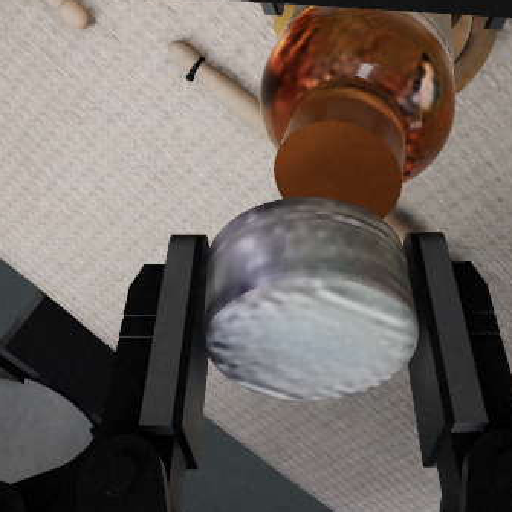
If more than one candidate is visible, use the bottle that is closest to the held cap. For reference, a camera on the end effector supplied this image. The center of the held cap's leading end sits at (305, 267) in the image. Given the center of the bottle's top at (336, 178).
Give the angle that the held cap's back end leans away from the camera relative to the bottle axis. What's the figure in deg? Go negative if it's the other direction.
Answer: 5.2
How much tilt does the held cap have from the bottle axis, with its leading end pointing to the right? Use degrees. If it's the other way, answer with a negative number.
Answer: -14.6
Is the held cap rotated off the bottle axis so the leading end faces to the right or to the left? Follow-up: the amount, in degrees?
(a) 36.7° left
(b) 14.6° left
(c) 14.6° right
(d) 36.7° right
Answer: b
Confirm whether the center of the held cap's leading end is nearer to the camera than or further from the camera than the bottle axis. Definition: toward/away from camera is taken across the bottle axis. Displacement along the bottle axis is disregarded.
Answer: nearer
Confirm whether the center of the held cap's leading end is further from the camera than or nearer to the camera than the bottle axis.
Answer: nearer
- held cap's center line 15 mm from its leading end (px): (307, 329)
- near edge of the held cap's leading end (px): (329, 197)
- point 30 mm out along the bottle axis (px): (314, 252)
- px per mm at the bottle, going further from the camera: 3.1
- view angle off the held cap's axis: 50.2°
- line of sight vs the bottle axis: 34.9°
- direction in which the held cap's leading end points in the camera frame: [-0.01, -0.62, 0.78]
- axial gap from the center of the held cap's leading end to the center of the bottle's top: 38.7 mm
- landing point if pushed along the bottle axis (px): (336, 167)
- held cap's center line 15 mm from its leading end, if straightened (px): (289, 321)
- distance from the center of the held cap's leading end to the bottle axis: 3.5 mm
